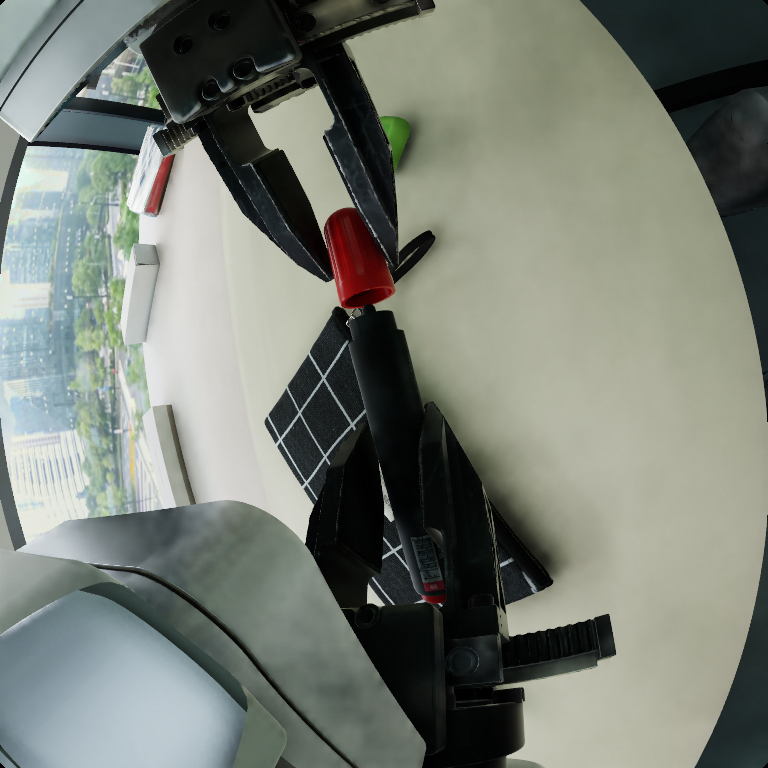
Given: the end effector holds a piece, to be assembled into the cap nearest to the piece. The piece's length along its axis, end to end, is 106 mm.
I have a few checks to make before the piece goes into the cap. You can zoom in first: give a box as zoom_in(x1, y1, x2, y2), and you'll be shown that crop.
zoom_in(230, 270, 470, 510)
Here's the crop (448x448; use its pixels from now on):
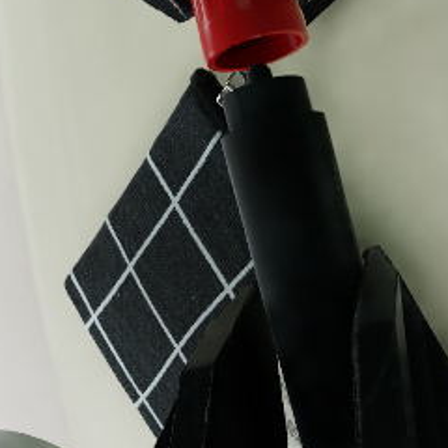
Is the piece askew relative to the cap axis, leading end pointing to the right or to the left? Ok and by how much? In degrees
right, 2°
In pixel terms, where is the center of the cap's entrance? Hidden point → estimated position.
(258, 52)
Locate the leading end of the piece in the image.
(256, 63)
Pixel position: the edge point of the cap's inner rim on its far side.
(261, 64)
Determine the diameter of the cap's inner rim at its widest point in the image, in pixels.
91 px
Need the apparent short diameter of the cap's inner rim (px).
27 px
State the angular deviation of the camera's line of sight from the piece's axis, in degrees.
74°
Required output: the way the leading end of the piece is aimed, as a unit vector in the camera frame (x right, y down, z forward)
[-0.25, -0.97, 0.05]
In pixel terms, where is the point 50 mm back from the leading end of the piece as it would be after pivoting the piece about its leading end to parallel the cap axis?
(334, 333)
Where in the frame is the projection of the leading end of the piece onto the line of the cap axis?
(261, 63)
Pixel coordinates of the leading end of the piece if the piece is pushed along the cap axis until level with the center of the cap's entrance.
(252, 51)
